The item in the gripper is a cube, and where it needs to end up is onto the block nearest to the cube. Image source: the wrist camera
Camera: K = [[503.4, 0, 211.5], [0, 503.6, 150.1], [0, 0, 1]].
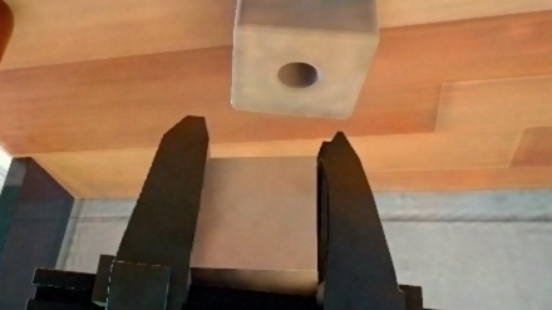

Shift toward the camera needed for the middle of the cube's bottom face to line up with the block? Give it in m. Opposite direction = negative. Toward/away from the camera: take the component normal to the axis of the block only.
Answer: +0.0276
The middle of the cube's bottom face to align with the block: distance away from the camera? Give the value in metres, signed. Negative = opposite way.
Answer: -0.0276
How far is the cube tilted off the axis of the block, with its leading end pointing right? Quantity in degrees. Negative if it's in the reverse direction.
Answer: 0
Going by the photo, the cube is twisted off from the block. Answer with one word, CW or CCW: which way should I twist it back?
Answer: CW
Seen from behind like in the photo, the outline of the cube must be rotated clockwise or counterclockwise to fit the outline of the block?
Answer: clockwise
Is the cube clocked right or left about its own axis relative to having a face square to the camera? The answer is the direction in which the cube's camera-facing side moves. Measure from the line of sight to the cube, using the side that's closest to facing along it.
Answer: left
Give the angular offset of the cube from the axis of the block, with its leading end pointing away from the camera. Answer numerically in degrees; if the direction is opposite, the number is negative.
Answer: +4
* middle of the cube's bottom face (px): [260, 188]
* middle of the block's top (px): [297, 79]
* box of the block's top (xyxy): [230, 26, 382, 122]
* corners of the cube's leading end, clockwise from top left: [193, 157], [316, 155], [319, 216], [215, 215]
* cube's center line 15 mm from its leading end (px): [256, 240]
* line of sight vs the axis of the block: 50°
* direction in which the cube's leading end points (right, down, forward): [0.12, -0.80, 0.58]
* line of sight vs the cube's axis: 58°
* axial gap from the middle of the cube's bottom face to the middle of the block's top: 0.0141 m
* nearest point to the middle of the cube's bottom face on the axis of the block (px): [295, 130]
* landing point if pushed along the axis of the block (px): [263, 143]
